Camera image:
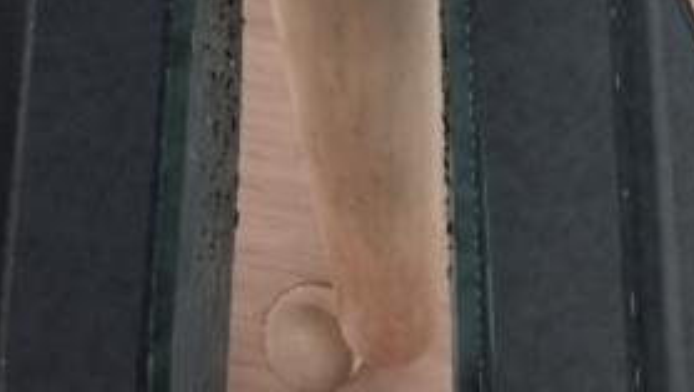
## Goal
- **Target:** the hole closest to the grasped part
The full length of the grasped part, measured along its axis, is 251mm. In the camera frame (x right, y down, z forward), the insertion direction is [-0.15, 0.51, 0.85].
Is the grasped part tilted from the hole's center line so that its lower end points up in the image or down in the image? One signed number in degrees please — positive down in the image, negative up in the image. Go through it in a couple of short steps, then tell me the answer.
Lower end at [389, 317]
50 mm back along its center line: [378, 216]
If it were straight, that would be at [480, 195]
The difference has a component of 21.7 px down in the image
At about 9.93 px/mm, that's 21.7 / 9.93 = 2.2 mm
Its top leans asin(2.2 / 50) = 3° that way, so its lower end points up in the image
So: -3
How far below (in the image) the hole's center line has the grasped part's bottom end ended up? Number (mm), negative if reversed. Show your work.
Lower end at [389, 317], hole at [316, 336]
Gap along the axis ≈ 5.9 mm
Pushed straight in, it lands at [380, 329]
Its miss has a component of 8.9 px up in the image
Scale that way ≈ 8.34 px/mm
Offset = 8.9 / 8.34 = 1.1 mm
So: -1.1
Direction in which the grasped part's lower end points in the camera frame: [0.06, 0.47, 0.88]
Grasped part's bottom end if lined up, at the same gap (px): [324, 324]
